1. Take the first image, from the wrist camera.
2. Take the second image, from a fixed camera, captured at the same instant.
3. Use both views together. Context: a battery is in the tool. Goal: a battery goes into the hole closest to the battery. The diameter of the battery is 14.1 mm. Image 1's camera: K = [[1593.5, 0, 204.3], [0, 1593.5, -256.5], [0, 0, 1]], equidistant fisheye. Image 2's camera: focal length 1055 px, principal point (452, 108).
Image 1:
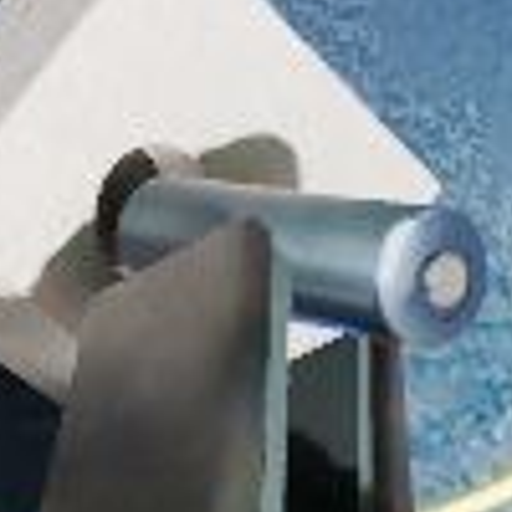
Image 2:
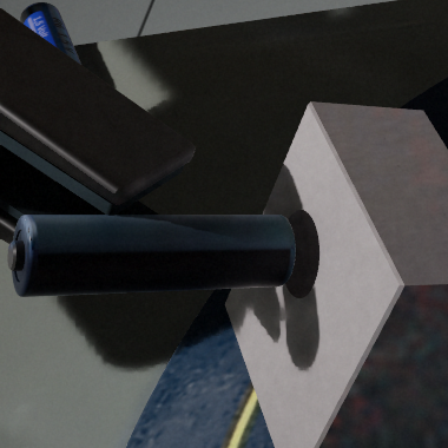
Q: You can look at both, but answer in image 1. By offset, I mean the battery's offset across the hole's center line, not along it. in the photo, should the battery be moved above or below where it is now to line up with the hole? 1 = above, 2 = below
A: 1

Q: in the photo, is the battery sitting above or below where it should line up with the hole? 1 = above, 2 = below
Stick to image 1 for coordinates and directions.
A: 2
